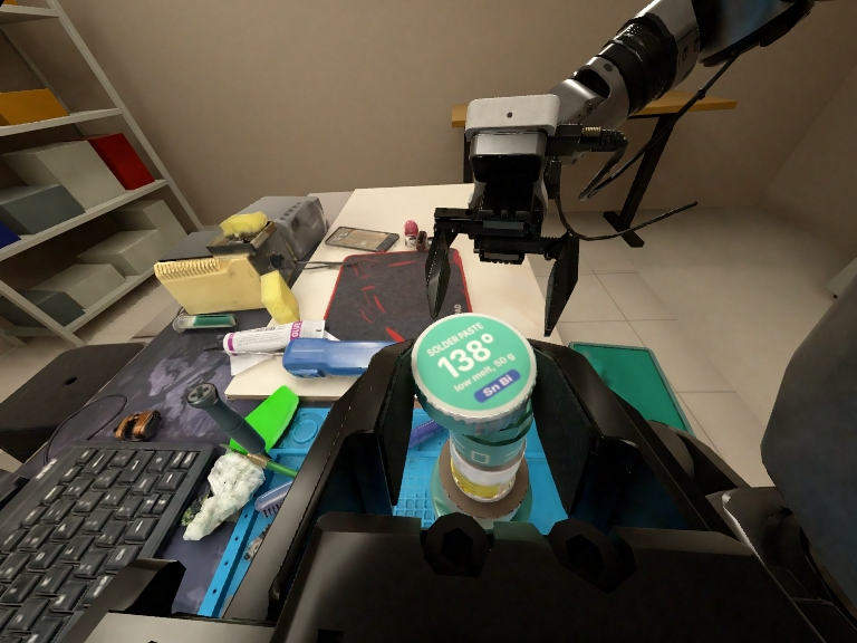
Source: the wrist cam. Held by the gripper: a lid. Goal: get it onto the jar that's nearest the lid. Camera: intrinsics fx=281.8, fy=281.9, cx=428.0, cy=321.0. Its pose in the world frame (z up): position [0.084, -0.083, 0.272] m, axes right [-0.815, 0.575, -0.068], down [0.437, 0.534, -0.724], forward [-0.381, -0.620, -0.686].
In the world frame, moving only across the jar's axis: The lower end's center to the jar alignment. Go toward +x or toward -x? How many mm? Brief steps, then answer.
Move to the right ≈ 7.6 mm, along [-0.67, 0.74, 0.00]
Move away from the viewer ≈ 7.0 mm, along [-0.74, -0.67, 0.00]
x: 7.6 × -0.67 + 7.0 × -0.74 = -10.3 mm
Answer: -x, 10.3 mm
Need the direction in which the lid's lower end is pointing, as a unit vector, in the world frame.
[-0.05, -0.07, -1.00]
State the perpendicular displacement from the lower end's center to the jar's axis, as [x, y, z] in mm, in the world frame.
[-10.3, 1.0, 0.0]
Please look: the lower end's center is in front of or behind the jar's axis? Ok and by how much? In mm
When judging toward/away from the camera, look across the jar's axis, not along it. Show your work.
Lower end at [470, 378], jar at [491, 390]
Gap along the axis ≈ 16.2 mm
Pushed straight on, it lands at [469, 403]
Its miss has a component of 16.2 px toward the viewer
Scale that way ≈ 2.32 px/mm
Offset = 16.2 / 2.32 = 7.0 mm
Answer: in front, 7.0 mm
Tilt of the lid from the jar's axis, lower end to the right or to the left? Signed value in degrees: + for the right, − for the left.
-1
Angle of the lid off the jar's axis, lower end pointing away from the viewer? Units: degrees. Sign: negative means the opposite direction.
5
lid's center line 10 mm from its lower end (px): [472, 361]
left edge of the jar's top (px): [449, 384]
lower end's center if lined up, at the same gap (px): [495, 364]
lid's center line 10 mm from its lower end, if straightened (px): [471, 358]
